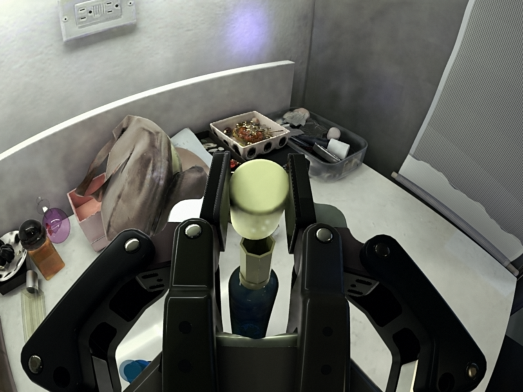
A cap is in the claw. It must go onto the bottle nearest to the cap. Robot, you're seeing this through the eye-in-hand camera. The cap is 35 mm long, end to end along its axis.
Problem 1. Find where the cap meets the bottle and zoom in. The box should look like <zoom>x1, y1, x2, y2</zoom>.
<zoom>150, 120, 330, 300</zoom>
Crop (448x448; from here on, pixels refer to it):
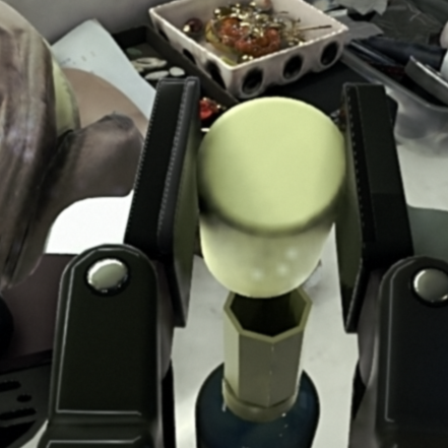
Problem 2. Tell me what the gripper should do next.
Swing the cap's rear end 22° farther from the camera, pivoting on its lower end. Shift the cap 2.2 mm right. Then slide it straight on.
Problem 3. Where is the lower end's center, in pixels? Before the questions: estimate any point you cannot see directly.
(262, 241)
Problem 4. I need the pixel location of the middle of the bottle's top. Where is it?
(268, 305)
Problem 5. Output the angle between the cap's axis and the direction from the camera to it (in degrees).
21°
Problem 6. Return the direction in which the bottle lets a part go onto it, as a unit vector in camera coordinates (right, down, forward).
[-0.05, 0.73, 0.68]
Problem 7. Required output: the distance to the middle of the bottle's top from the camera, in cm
15.1 cm
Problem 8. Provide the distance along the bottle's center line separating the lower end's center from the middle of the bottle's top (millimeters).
22.3 mm
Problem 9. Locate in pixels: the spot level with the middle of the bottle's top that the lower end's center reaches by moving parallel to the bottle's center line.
(259, 305)
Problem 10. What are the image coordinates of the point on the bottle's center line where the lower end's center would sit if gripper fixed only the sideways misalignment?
(272, 240)
